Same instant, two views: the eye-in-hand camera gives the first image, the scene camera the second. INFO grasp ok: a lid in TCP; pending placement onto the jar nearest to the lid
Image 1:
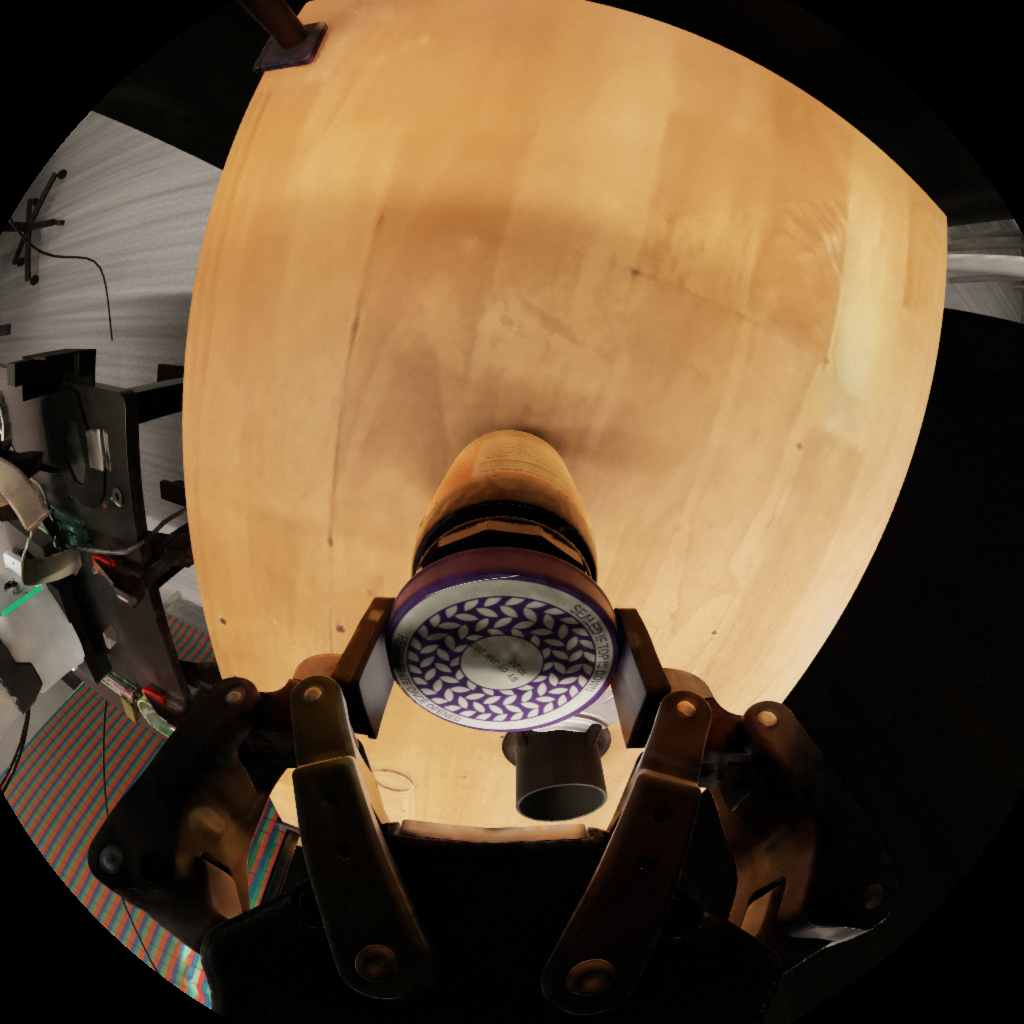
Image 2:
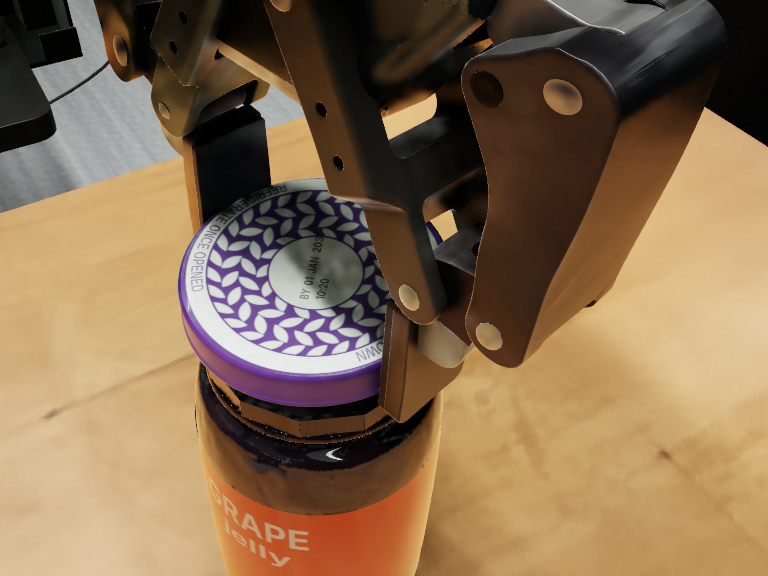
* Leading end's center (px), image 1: [502, 643]
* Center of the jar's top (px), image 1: [502, 615]
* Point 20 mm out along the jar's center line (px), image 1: [499, 657]
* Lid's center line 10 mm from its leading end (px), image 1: [501, 668]
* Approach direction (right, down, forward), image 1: [0.01, -0.37, 0.93]
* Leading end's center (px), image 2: [317, 294]
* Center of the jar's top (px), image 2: [319, 326]
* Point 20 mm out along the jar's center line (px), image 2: [318, 272]
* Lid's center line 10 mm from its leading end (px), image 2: [315, 267]
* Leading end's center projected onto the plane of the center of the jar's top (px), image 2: [318, 328]
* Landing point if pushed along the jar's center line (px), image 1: [503, 617]
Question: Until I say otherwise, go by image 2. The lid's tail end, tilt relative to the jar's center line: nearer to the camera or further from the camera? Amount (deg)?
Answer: Nearer, 3 degrees
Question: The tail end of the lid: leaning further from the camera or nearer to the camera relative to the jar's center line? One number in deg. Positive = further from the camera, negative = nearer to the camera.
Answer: -3
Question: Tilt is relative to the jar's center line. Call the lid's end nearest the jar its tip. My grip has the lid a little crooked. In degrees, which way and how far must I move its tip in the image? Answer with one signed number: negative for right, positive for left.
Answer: 2°
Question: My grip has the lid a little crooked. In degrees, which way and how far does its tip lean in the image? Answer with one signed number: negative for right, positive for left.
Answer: -2°
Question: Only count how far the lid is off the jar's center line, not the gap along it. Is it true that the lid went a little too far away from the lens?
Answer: No
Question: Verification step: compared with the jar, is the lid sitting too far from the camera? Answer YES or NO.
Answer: NO
